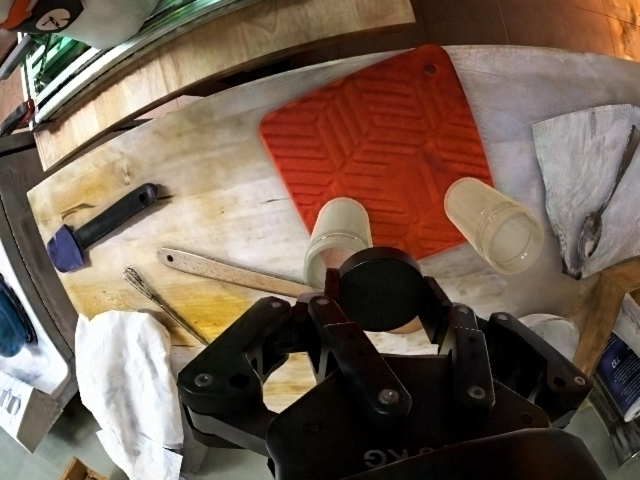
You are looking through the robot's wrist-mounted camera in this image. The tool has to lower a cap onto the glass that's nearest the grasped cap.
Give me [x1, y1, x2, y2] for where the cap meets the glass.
[270, 160, 490, 380]
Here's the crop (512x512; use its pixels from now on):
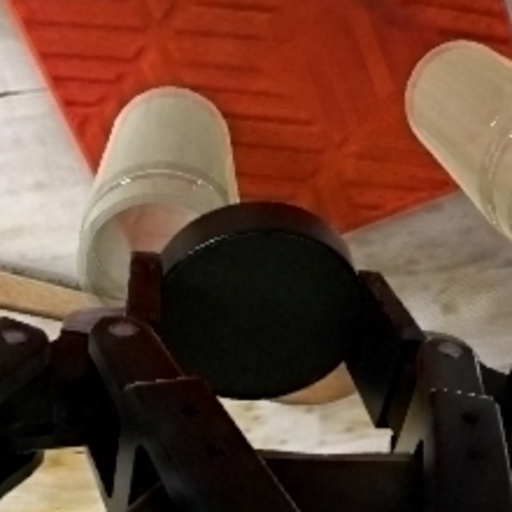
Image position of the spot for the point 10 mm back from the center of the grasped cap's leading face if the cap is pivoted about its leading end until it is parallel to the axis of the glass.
(257, 314)
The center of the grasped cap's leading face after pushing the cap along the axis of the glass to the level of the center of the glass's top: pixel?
(249, 256)
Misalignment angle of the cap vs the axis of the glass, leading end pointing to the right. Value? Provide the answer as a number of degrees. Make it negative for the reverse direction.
-1
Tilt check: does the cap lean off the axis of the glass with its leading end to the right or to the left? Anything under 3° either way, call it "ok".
ok
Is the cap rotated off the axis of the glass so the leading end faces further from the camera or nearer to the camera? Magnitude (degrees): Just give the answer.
nearer, 5°
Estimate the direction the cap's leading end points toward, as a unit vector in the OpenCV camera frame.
[0.09, -0.46, 0.88]
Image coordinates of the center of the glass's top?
(158, 269)
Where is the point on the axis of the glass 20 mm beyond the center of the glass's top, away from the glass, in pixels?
(153, 310)
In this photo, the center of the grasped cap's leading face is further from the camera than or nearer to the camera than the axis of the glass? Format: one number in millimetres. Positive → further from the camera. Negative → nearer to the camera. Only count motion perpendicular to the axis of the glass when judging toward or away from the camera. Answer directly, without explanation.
-3.4
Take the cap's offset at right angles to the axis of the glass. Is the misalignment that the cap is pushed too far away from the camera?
No
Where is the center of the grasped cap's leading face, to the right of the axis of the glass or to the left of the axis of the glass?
right
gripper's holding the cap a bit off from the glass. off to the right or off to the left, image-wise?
to the right
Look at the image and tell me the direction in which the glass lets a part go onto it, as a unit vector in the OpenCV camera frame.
[0.10, -0.39, 0.92]
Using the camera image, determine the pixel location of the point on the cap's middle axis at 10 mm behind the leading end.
(257, 317)
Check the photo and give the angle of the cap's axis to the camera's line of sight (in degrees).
37°
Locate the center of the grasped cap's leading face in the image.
(254, 291)
